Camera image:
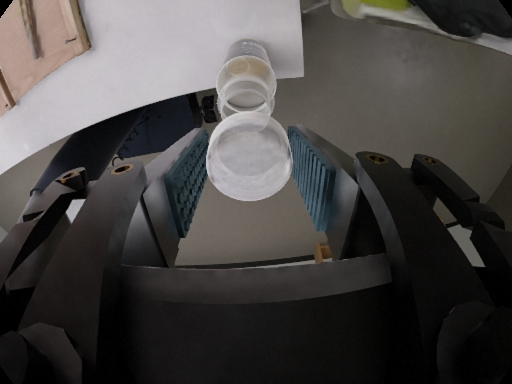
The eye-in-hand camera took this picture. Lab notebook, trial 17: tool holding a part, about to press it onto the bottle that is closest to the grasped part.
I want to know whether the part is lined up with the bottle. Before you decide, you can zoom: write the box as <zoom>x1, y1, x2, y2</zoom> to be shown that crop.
<zoom>180, 50, 320, 190</zoom>
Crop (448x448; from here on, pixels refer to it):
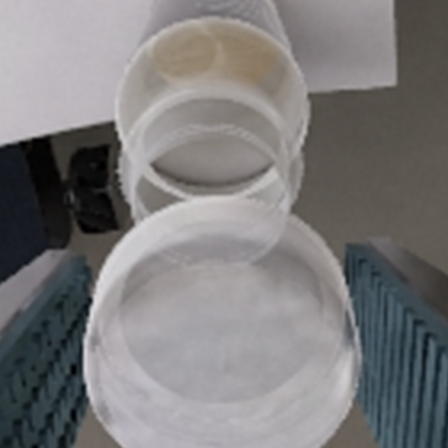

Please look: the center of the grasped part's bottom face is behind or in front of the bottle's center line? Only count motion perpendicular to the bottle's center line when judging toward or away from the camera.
Behind

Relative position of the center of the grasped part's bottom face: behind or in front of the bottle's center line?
Behind

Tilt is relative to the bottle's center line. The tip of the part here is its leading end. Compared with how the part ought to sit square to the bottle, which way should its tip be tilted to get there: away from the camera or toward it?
Toward it

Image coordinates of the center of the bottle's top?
(210, 203)

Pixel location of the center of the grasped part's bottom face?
(221, 317)

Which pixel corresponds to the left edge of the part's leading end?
(95, 320)

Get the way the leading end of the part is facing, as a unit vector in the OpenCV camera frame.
[-0.03, -0.59, 0.80]

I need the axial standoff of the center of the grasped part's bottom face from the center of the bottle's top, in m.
0.038

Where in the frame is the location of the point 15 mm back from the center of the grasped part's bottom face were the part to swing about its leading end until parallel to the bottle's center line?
(223, 377)

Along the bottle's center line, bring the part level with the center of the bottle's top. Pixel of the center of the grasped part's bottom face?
(218, 210)
